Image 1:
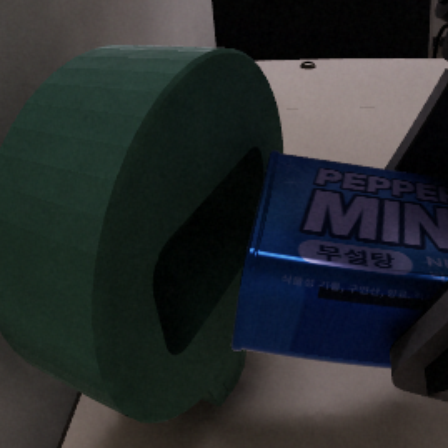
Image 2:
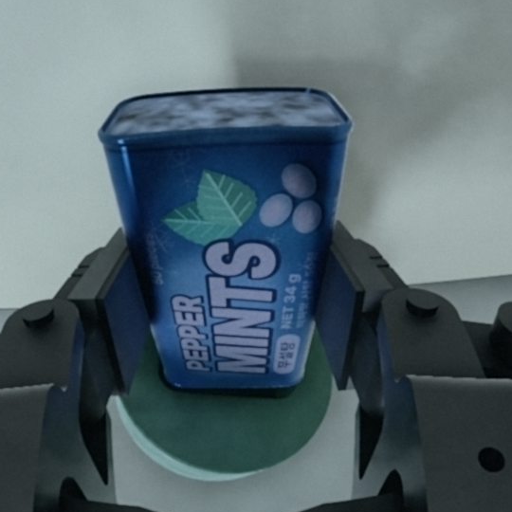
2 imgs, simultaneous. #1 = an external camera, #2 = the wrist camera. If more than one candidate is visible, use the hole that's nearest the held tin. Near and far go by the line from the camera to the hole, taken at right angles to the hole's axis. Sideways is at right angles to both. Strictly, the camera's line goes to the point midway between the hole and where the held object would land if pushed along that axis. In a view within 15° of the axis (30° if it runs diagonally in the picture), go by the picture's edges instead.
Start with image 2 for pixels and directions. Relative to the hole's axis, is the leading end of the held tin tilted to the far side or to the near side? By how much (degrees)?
0 degrees

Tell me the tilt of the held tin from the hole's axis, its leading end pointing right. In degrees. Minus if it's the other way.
17

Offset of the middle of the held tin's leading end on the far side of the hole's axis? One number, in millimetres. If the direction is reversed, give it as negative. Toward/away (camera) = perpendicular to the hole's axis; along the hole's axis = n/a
-2
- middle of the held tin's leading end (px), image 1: [253, 240]
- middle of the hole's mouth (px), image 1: [221, 243]
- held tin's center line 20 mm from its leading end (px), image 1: [355, 256]
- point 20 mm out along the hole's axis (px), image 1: [318, 265]
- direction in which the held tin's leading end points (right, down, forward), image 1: [-0.98, -0.15, 0.16]
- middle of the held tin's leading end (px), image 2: [233, 356]
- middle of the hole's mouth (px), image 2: [229, 358]
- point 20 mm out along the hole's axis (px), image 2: [246, 330]
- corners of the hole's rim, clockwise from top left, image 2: [163, 315], [291, 329], [297, 399], [156, 389]
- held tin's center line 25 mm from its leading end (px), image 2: [233, 304]
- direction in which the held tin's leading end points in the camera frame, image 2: [0.03, 0.72, 0.69]
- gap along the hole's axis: 7 mm
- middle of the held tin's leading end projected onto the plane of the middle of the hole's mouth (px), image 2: [228, 364]
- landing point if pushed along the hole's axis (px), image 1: [221, 233]

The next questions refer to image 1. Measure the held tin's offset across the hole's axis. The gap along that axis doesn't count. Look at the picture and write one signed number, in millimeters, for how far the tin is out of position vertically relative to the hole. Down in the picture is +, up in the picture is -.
-2 mm

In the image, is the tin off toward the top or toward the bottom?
Top
